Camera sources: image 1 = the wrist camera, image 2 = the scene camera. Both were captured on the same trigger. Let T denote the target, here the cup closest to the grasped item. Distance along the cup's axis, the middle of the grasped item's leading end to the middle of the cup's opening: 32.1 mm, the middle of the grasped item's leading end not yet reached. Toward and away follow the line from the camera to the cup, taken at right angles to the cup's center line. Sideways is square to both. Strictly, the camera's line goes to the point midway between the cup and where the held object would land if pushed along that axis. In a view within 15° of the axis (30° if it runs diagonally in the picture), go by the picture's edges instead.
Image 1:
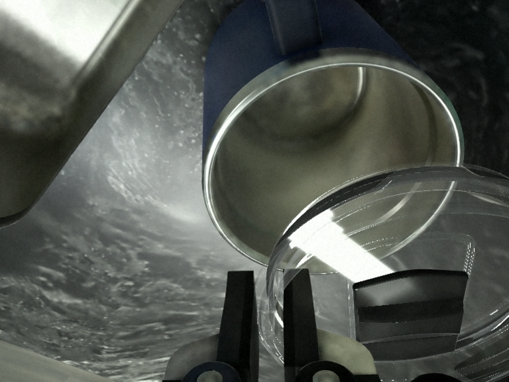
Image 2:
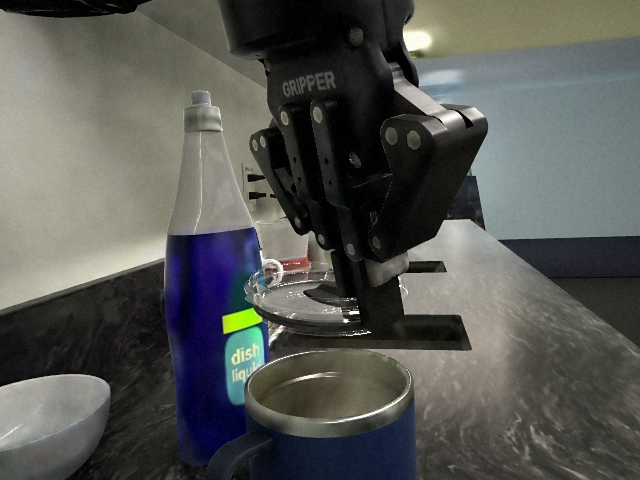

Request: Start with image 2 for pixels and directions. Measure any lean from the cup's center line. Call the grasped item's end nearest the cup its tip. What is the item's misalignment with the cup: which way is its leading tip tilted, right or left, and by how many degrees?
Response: Left, 5 degrees

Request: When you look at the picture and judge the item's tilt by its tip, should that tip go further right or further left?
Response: The tip should go further right.

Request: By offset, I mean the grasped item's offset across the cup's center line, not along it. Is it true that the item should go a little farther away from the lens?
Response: No

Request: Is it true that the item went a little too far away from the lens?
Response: Yes

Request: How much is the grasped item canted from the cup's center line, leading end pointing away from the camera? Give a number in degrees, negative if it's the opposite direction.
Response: 2

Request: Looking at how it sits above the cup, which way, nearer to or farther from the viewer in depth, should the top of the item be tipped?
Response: Away from the viewer

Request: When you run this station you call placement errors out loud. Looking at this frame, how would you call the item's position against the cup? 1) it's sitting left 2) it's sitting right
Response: 2

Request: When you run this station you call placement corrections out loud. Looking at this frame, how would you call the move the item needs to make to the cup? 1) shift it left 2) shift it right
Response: 1
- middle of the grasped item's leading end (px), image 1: (402, 269)
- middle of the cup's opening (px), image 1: (333, 185)
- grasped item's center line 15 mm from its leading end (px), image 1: (416, 311)
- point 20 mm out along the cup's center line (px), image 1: (347, 222)
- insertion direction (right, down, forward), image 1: [-0.08, -0.59, 0.80]
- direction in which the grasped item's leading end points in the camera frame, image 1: [0.00, -0.63, 0.77]
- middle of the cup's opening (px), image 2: (328, 377)
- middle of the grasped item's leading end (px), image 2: (325, 310)
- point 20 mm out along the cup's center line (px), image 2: (326, 341)
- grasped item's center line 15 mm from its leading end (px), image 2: (326, 284)
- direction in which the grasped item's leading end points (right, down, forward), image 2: [-0.03, 0.99, 0.16]
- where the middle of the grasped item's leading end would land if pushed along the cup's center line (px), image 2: (328, 364)
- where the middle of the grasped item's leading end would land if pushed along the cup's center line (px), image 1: (372, 204)

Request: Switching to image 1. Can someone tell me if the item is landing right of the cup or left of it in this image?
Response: It's landing right of it.

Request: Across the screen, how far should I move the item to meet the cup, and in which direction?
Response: 9.7 mm to the left
